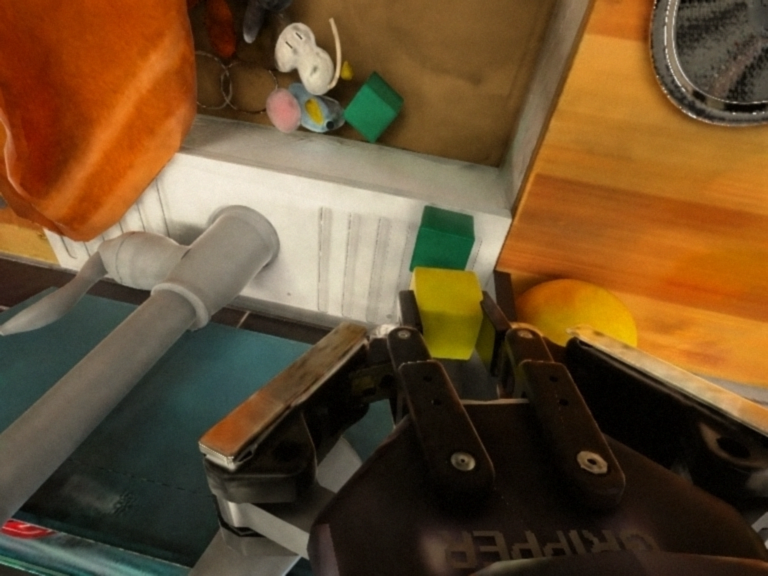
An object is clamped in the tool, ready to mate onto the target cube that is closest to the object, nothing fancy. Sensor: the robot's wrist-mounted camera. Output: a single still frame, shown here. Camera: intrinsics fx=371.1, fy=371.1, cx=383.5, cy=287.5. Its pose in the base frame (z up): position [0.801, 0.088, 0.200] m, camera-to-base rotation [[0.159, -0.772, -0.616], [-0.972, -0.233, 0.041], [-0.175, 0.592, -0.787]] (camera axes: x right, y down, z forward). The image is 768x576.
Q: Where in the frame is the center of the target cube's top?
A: [440, 257]
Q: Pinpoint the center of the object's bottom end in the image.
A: [438, 291]
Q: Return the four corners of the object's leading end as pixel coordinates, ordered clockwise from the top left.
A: [414, 264], [476, 270], [459, 315], [404, 310]
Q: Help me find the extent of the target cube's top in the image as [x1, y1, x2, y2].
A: [408, 227, 476, 285]
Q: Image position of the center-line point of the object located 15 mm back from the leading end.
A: [442, 313]
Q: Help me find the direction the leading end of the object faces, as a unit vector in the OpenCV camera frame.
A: [0.00, -0.66, 0.75]
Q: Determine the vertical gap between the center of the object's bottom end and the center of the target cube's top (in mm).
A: 26
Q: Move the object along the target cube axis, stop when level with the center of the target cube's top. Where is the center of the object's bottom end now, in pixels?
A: [441, 263]
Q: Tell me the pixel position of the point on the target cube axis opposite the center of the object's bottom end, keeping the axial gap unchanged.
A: [437, 285]
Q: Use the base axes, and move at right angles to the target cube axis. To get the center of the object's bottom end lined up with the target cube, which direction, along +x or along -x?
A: +x
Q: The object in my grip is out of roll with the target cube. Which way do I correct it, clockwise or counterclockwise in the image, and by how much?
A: Clockwise, by 2°.
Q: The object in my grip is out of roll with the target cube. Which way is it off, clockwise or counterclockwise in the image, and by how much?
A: Counterclockwise, by 2°.
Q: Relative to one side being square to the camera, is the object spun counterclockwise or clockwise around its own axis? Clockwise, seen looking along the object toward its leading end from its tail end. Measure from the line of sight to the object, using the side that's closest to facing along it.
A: Clockwise
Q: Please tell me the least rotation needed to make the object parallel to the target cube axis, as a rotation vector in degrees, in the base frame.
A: [-11, 3, 0]
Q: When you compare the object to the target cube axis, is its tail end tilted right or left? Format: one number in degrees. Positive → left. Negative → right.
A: -10
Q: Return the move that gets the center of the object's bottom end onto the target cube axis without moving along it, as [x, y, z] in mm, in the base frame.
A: [3.5, 1.3, 0.0]
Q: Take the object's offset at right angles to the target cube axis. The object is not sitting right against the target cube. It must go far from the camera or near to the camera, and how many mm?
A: Near to the camera, by 4 mm.
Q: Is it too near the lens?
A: No
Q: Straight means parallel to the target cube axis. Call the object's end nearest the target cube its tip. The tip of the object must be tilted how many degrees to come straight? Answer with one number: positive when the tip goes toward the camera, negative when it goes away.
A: -5°
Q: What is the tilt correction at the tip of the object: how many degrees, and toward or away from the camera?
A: 5° away from the camera
